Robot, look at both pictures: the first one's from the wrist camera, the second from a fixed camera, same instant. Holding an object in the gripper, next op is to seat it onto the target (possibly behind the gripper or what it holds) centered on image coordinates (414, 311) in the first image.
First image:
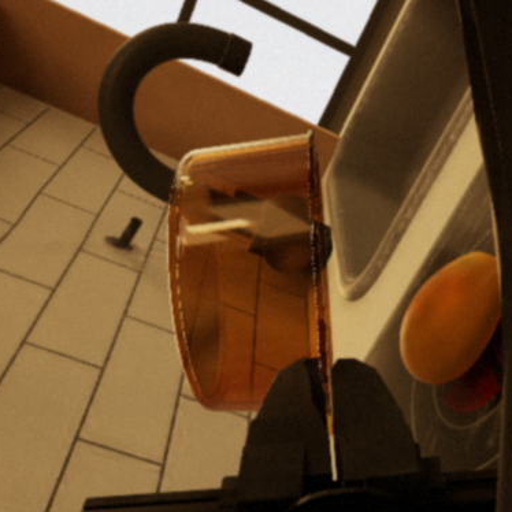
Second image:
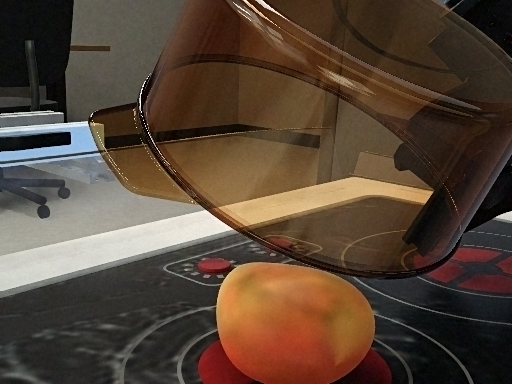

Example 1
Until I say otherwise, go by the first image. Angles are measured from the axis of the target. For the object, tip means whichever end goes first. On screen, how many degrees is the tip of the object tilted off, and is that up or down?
26°, up
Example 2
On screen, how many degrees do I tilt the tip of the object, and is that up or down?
26°, down
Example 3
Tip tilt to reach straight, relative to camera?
15° away from the camera.
